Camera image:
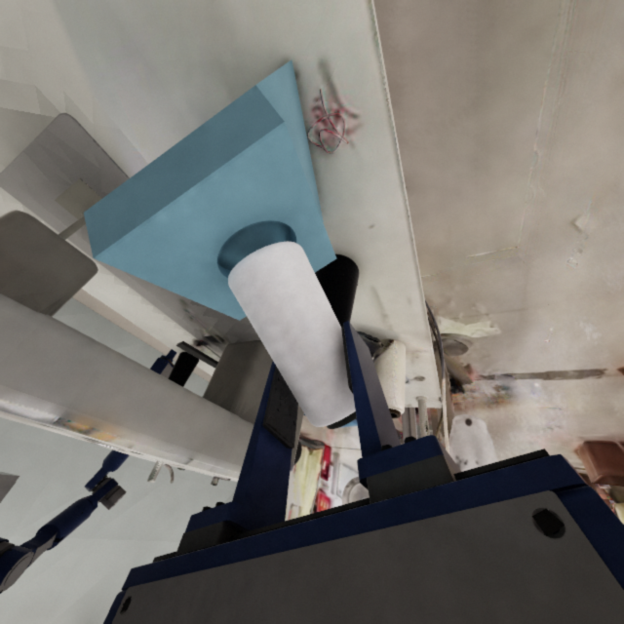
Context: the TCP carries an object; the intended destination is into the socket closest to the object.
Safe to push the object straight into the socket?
No. Tilt the object's rear end 13 deg toward the camera, pivoting on its leading end. Then guide it straight in.
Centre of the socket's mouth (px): [259, 254]
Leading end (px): [264, 263]
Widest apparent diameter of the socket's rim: 84 px
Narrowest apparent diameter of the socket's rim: 54 px
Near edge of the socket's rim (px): [244, 227]
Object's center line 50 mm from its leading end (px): [298, 327]
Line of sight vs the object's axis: 68 deg
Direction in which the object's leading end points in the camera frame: [-0.48, -0.87, 0.13]
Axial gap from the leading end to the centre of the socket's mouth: 8.4 mm
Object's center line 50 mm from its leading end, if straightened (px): [296, 323]
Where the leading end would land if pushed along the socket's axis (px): [259, 254]
